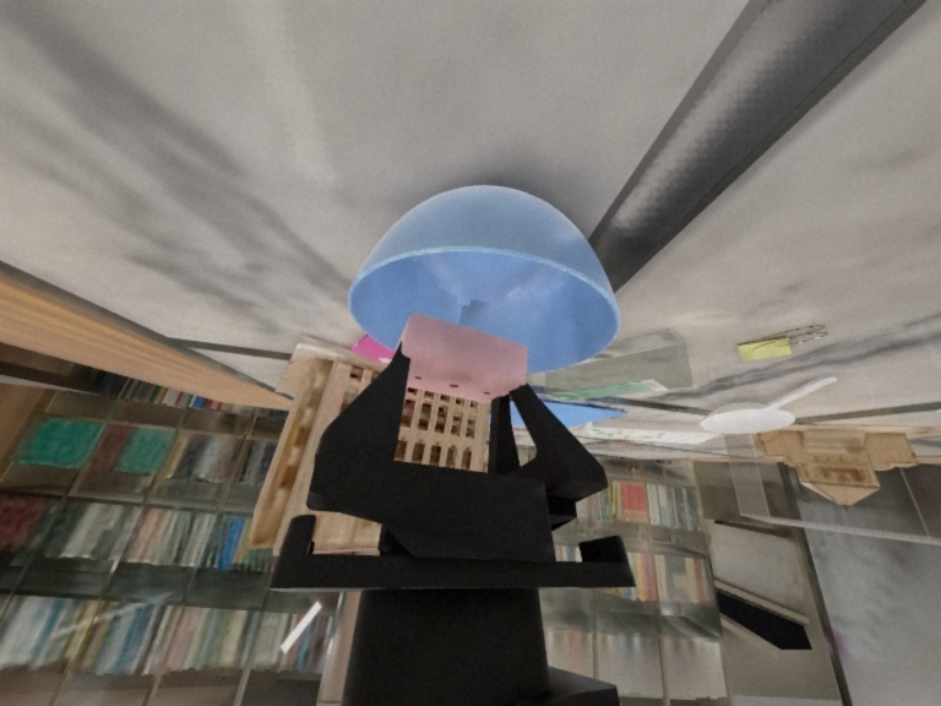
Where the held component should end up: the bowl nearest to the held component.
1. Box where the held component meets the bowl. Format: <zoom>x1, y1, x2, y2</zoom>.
<zoom>250, 0, 780, 530</zoom>
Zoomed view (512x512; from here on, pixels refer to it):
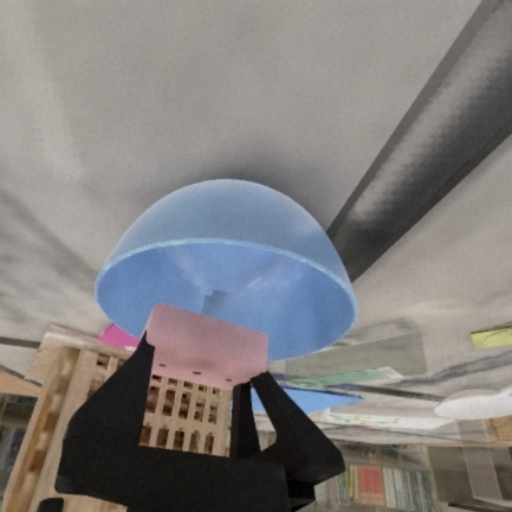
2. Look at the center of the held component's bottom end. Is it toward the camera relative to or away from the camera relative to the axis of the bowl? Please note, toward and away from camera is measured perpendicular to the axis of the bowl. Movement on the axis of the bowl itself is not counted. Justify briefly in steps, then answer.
Leading end at [202, 332], bowl at [221, 324]
Gap along the axis ≈ 9.7 mm
Pushed straight in, it lands at [203, 317]
Its miss has a component of 5.3 px toward the camera
Scale that way ≈ 0.71 px/mm
Offset = 5.3 / 0.71 = 7.5 mm
So: Toward
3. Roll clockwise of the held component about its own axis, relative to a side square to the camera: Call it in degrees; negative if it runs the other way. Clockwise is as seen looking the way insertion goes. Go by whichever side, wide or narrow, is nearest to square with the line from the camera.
17
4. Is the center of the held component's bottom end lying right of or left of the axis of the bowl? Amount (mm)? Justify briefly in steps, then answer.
Leading end at [202, 332], bowl at [221, 324]
Gap along the axis ≈ 9.7 mm
Pushed straight in, it lands at [203, 317]
Its miss has a component of 18.5 px left
Scale that way ≈ 1.66 px/mm
Offset = 18.5 / 1.66 = 11.1 mm
So: Left, 11.1 mm
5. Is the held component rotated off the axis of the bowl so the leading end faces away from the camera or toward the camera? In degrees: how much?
Away, 4°
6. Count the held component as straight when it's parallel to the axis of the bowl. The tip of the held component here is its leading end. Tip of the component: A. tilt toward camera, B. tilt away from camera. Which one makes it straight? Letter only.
A
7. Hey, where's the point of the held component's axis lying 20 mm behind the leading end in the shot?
[197, 365]
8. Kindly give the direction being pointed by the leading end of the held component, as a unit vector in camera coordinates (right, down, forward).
[0.10, -0.90, 0.42]
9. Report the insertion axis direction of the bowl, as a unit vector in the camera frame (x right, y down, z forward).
[0.10, -0.93, 0.36]
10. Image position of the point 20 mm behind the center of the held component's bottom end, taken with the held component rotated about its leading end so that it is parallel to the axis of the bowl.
[197, 365]
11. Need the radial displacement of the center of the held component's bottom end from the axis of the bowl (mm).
13.4 mm
